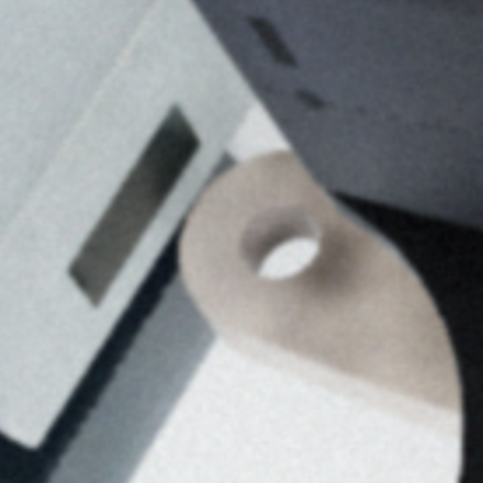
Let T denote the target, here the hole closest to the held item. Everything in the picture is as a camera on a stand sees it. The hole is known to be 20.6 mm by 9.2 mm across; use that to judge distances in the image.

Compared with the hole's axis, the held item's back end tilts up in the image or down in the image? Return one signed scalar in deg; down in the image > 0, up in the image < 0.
0

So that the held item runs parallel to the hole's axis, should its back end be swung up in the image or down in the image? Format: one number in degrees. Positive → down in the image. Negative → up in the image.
0

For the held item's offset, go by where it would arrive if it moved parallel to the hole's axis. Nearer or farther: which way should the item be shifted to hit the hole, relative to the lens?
Farther

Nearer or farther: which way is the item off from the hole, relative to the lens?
Nearer

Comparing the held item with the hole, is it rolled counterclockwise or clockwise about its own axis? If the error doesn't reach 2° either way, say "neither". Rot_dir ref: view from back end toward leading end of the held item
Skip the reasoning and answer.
neither

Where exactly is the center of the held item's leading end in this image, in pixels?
[203, 221]

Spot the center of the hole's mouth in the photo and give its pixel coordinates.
[135, 206]

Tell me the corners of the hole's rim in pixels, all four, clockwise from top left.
[175, 100], [201, 143], [96, 309], [66, 271]

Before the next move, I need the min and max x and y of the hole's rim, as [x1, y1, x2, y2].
[66, 100, 201, 309]

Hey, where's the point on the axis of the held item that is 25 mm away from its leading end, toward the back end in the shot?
[437, 322]

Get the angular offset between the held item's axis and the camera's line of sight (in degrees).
64°

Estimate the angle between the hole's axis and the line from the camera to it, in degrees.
62°

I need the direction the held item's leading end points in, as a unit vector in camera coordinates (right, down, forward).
[-0.73, -0.37, 0.57]

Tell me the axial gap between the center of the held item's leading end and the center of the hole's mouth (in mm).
8.5 mm

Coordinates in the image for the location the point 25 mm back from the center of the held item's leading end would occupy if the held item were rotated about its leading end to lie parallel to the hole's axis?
[435, 322]

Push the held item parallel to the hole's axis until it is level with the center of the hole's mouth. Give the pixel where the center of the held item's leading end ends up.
[133, 190]

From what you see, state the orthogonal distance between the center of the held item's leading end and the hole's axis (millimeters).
2.2 mm
